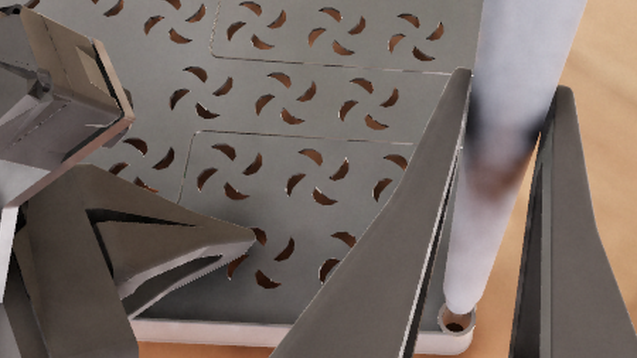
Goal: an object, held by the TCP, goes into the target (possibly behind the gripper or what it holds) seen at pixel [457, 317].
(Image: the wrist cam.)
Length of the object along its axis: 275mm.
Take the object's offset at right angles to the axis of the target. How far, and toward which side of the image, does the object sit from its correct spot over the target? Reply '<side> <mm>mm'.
right 0.9mm
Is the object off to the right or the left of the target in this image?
The right
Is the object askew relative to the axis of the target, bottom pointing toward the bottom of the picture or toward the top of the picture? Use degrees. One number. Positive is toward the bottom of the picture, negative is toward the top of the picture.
5
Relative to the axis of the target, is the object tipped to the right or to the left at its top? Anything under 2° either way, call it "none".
none
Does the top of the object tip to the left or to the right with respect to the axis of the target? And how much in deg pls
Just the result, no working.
Right, 1°
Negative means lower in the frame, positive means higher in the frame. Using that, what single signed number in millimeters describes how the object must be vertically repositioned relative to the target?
-5.4 mm
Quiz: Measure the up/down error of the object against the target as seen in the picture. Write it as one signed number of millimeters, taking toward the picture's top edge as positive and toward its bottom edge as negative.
+5.4 mm
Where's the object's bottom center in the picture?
(460, 299)
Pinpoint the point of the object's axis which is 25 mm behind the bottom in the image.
(464, 282)
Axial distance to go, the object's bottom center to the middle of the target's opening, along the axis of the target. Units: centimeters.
Hard to tell when looking along the axis: about 0.00 to 2.20 cm. A side view would help.
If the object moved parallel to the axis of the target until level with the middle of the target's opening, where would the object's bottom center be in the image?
(459, 305)
